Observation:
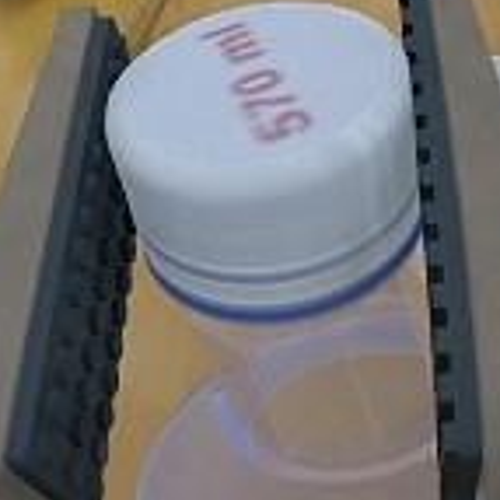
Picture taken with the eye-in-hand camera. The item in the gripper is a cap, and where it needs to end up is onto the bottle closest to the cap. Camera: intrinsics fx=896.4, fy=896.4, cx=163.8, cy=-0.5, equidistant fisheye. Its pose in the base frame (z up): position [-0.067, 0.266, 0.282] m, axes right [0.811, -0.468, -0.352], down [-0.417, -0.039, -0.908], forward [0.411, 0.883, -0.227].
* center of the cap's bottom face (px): (283, 218)
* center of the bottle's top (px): (299, 273)
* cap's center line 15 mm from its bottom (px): (262, 119)
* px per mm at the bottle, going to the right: 8.5
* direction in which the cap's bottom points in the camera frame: [0.23, 0.85, 0.47]
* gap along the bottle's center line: 5.9 mm
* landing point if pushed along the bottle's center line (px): (297, 257)
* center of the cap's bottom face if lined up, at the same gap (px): (284, 233)
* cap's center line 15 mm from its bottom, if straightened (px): (242, 108)

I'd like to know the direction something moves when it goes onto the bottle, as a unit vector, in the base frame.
[0.00, 0.00, -1.00]

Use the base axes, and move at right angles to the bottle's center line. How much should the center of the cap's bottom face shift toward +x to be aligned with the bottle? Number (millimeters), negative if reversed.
-2.1

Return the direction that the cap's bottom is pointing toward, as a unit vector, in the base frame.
[0.02, 0.28, -0.96]

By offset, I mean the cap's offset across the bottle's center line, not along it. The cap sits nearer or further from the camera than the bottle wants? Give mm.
Further, 3.6 mm.

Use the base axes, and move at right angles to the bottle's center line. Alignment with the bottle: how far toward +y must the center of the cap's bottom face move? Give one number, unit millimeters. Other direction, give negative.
-2.9

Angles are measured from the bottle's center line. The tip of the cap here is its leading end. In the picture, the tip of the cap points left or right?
left

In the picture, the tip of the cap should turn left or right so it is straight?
right

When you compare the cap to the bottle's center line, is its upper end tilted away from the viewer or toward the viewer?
toward

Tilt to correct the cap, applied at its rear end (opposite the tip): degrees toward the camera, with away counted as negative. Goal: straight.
-15°
